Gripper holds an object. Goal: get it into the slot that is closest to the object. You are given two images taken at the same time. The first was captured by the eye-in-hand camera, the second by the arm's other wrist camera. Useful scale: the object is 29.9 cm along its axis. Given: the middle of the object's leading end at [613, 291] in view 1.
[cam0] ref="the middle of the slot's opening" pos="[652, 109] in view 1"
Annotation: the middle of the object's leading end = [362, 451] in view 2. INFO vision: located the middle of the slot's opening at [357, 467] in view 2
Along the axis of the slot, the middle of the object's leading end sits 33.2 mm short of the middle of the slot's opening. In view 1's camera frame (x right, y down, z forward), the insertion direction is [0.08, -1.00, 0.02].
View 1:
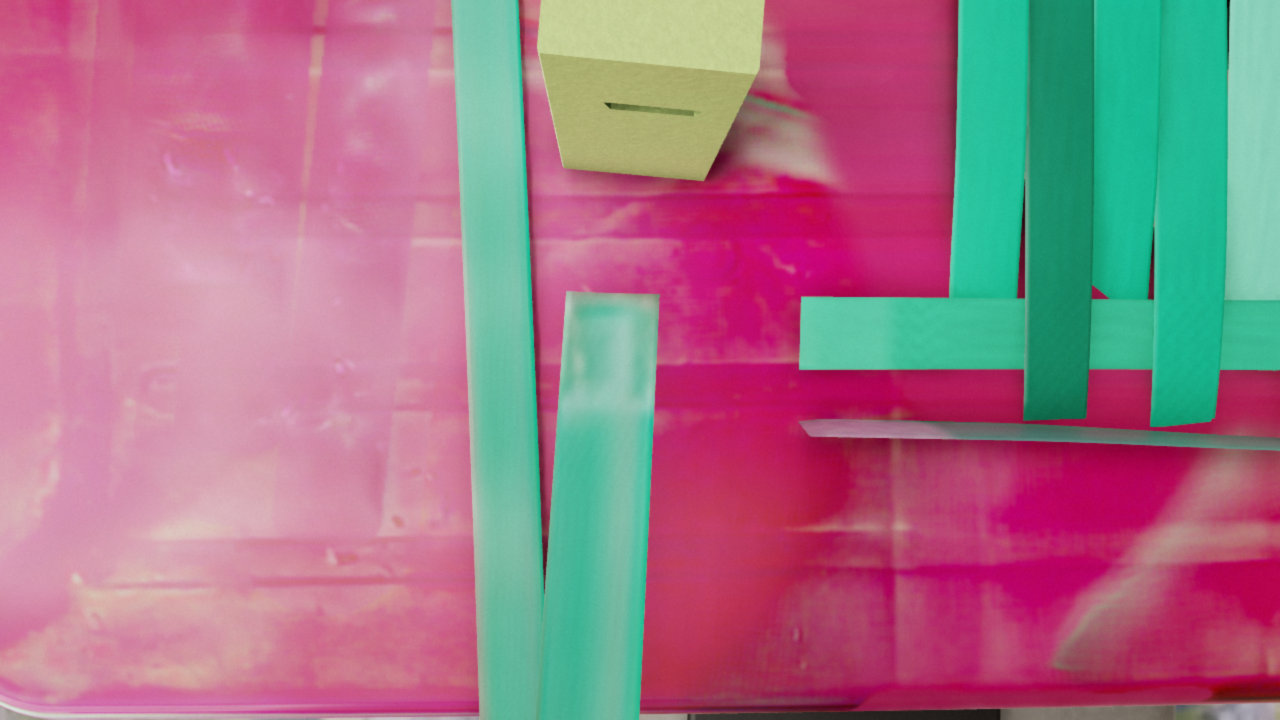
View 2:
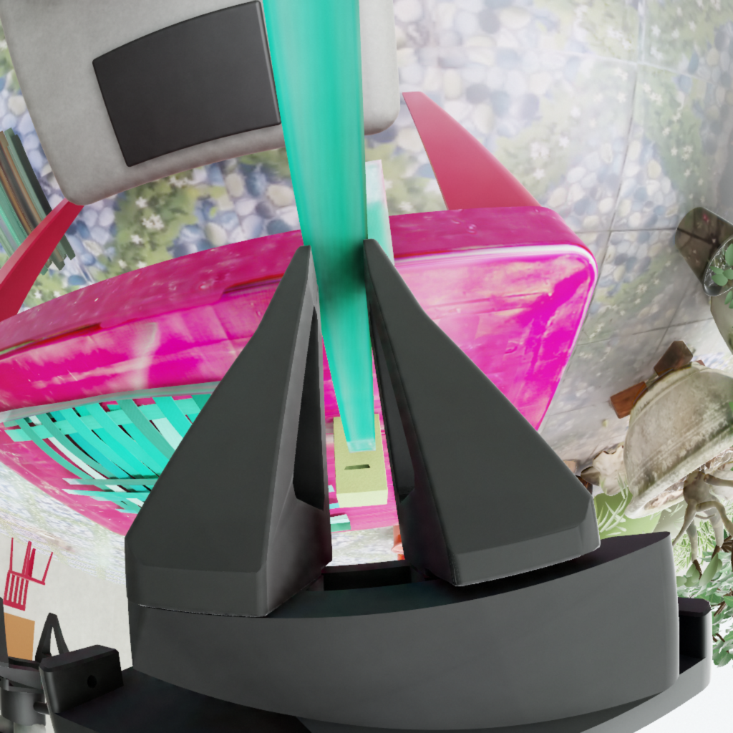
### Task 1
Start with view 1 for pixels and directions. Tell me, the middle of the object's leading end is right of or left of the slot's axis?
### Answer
Left

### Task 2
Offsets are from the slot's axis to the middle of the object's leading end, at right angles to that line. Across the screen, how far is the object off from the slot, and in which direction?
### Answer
4.3 mm to the left

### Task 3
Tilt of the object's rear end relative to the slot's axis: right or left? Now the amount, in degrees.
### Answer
Right, 1.0 deg

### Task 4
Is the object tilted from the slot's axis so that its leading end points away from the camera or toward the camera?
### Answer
Away

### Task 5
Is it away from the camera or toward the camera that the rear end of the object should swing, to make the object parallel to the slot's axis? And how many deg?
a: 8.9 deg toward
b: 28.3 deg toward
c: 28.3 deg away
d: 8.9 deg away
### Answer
d

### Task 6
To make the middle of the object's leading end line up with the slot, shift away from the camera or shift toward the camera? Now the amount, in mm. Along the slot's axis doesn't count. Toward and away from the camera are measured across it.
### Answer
Away, 6.2 mm

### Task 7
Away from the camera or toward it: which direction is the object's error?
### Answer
Toward the camera.
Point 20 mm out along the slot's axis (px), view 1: [643, 222]
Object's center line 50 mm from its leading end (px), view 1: [592, 605]
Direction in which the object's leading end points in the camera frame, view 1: [0.06, -0.98, 0.18]
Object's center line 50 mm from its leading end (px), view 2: [358, 417]
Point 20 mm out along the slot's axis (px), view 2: [355, 453]
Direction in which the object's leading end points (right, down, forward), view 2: [0.03, 0.52, 0.85]
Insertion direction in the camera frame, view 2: [0.03, 0.65, 0.76]
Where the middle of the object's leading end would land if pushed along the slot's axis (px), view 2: [364, 474]
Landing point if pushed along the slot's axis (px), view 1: [629, 94]

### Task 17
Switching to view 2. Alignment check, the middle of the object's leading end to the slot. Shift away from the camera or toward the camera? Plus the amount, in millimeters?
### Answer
Away, 6.1 mm
